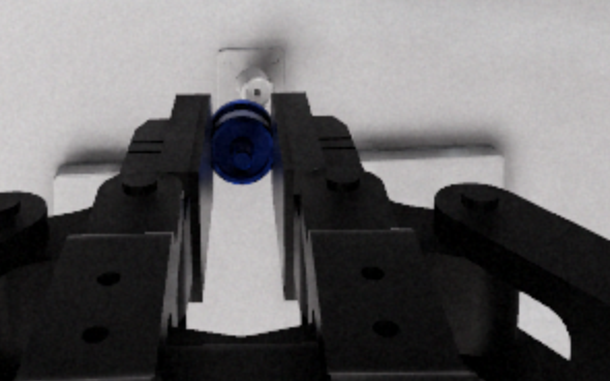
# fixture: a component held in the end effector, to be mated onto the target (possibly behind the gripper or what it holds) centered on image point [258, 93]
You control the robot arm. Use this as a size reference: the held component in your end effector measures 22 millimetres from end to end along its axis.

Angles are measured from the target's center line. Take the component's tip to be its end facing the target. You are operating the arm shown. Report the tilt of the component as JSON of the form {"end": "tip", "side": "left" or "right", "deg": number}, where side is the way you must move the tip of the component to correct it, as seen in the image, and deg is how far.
{"end": "tip", "side": "left", "deg": 6}
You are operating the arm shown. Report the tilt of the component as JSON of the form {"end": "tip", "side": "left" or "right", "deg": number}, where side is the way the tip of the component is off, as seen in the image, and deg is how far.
{"end": "tip", "side": "right", "deg": 6}
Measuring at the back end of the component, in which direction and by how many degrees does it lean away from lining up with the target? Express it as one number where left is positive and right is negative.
+6°
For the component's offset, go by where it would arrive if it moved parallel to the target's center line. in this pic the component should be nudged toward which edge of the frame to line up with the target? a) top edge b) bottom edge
a
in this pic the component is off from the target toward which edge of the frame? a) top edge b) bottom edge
b
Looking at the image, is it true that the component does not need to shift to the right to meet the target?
No
